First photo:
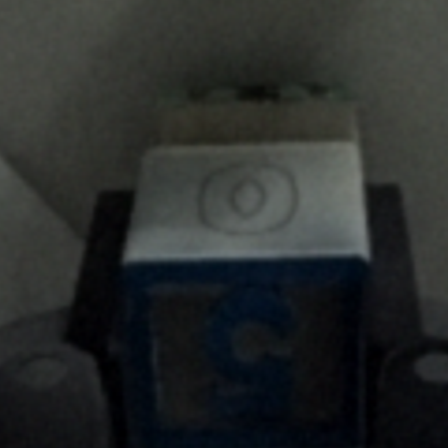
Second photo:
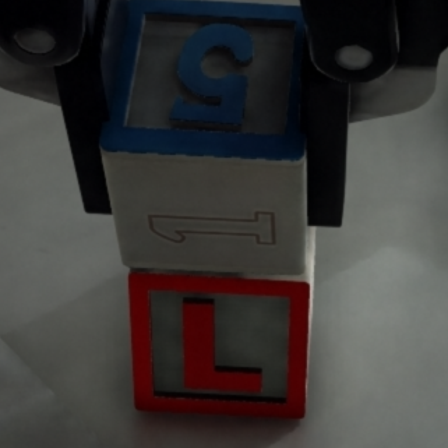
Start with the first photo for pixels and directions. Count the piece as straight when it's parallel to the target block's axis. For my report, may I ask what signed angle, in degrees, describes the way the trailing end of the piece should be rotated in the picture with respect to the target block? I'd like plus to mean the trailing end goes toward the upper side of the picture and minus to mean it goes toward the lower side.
+21°

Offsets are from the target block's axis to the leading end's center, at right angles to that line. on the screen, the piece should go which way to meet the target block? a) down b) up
b

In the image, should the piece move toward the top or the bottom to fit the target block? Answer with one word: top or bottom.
top

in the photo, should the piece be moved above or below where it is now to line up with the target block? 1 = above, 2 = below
1
